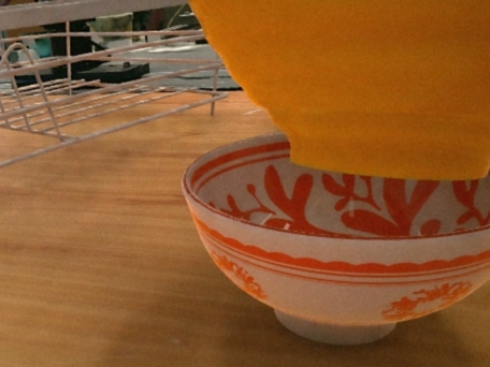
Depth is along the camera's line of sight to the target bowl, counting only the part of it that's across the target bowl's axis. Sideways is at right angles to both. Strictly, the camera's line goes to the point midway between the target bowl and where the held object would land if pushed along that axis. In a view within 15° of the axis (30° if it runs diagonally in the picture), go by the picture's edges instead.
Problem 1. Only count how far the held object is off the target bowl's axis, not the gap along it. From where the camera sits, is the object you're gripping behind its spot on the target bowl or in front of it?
In front
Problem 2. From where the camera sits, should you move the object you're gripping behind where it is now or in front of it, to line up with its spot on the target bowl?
Behind
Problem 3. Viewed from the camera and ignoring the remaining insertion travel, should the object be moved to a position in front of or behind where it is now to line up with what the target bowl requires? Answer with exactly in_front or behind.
behind
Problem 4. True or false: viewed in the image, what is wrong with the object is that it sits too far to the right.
True
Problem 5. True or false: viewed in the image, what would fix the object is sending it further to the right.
False
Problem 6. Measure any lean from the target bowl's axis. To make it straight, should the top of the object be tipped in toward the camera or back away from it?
It should be tipped 12 degrees in toward the camera.
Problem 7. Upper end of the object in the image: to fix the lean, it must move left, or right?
left
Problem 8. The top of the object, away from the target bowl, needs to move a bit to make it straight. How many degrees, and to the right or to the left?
3° to the left
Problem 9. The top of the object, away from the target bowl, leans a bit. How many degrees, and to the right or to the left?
3° to the right
